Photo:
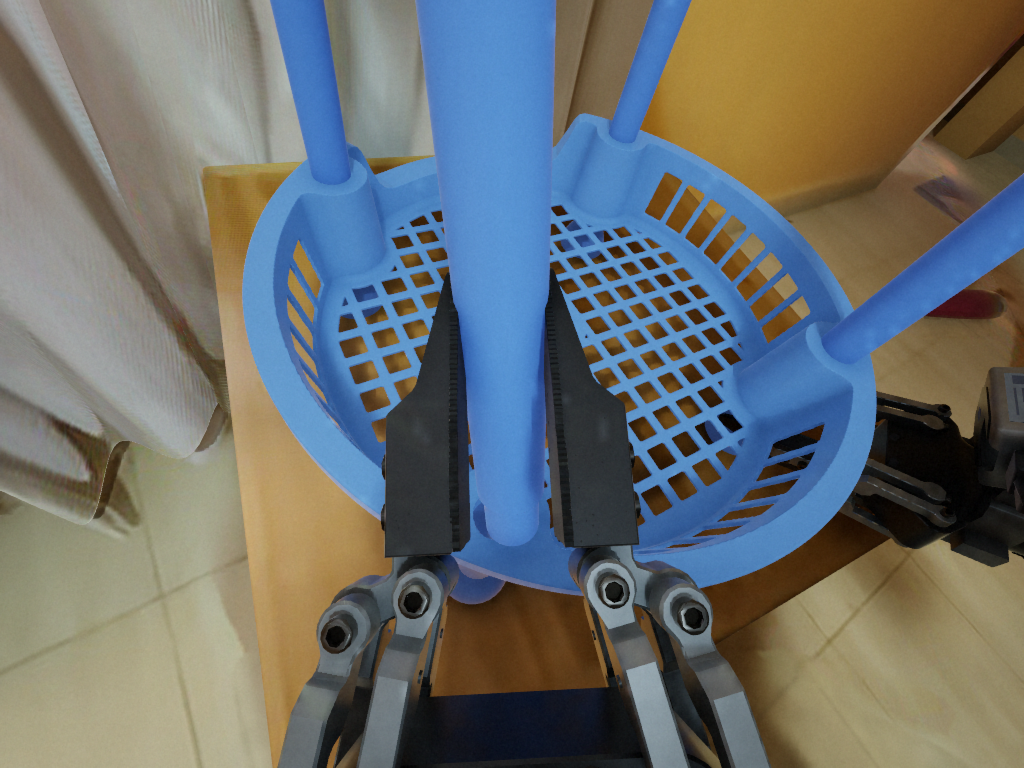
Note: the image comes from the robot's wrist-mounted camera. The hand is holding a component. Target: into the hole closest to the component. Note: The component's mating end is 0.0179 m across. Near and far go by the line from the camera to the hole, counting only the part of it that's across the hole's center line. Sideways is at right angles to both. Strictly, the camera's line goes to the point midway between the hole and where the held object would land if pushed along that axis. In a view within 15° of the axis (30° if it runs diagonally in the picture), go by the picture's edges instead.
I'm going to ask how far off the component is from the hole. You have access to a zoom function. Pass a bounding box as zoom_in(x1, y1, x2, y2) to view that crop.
zoom_in(440, 340, 690, 590)
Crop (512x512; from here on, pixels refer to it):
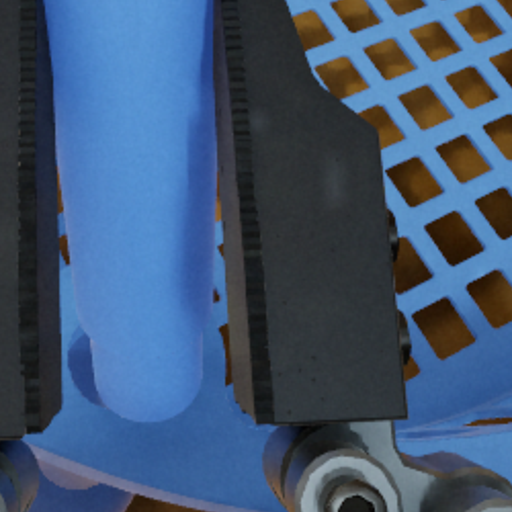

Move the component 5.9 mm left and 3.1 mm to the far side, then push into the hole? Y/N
No. Tilt the component's rear end 19° right and 12° to the near side, pivoting on its bottom. Then make that move, and push it straight in.
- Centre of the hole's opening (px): (120, 356)
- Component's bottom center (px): (148, 377)
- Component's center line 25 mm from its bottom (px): (143, 279)
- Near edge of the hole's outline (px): (93, 403)
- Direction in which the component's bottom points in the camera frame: [0.03, 0.79, 0.62]
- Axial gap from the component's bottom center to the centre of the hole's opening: 8.6 mm
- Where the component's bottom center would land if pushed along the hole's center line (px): (140, 389)
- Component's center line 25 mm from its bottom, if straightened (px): (177, 332)
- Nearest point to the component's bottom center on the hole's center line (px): (127, 343)
